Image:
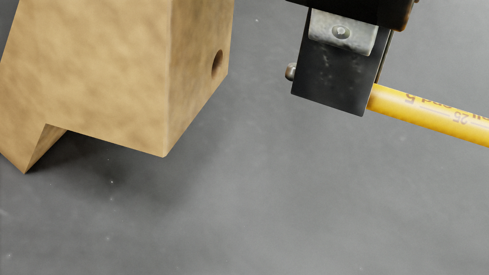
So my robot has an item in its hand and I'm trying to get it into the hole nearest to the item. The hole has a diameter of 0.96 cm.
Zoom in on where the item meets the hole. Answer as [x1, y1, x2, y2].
[180, 0, 310, 130]
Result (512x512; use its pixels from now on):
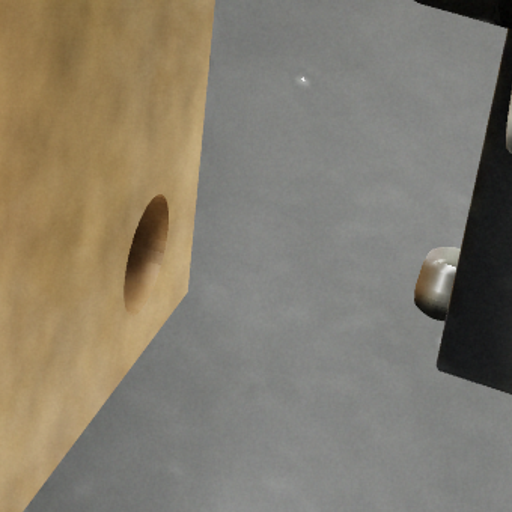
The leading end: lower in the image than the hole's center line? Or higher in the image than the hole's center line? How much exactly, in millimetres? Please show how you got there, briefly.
Leading end at (421, 276), hole at (146, 255)
Gap along the axis ≈ 21.4 mm
Pushed straight in, it lands at (151, 208)
Its miss has a component of 46.8 px toward the top of the picture
Scale that way ≈ 13.2 px/mm
Offset = 46.8 / 13.2 = 3.5 mm
=> Higher, 3.5 mm
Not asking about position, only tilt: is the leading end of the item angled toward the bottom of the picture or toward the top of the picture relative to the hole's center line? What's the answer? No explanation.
Up
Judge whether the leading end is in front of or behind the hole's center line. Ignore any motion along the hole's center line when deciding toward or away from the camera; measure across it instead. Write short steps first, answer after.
Leading end at (421, 276), hole at (146, 255)
Gap along the axis ≈ 21.4 mm
Pushed straight in, it lands at (151, 208)
Its miss has a component of 6.3 px toward the viewer
Scale that way ≈ 3.62 px/mm
Offset = 6.3 / 3.62 = 1.7 mm
=> In front
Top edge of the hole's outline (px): (161, 194)
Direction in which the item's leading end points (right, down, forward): [-0.93, -0.31, 0.17]
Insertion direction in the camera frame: [-0.94, -0.26, 0.21]
